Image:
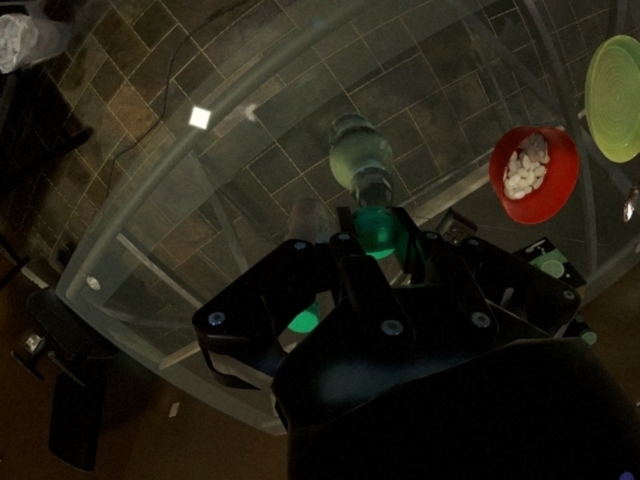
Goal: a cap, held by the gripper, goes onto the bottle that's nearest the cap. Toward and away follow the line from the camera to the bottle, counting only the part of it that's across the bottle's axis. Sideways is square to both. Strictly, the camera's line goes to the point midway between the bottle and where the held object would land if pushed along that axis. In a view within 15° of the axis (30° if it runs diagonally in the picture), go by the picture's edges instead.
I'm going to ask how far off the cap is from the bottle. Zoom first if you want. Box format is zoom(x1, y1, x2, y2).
zoom(320, 160, 420, 260)
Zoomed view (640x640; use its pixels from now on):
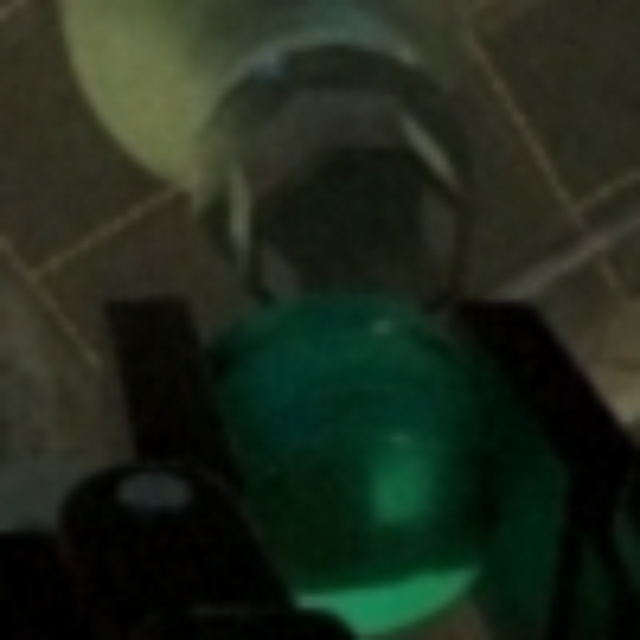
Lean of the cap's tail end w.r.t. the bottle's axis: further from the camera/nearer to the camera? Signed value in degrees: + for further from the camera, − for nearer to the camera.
15
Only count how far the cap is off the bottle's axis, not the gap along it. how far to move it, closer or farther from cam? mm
closer, 9.2 mm
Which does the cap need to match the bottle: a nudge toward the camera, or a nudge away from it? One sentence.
It needs a nudge toward the camera.
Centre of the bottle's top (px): (358, 249)
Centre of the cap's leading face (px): (322, 402)
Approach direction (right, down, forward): [0.01, -0.55, 0.84]
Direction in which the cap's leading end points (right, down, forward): [-0.02, -0.75, 0.66]
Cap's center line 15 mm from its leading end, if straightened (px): (347, 497)
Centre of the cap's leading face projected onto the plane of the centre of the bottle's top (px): (311, 361)
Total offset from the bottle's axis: 1.16 cm
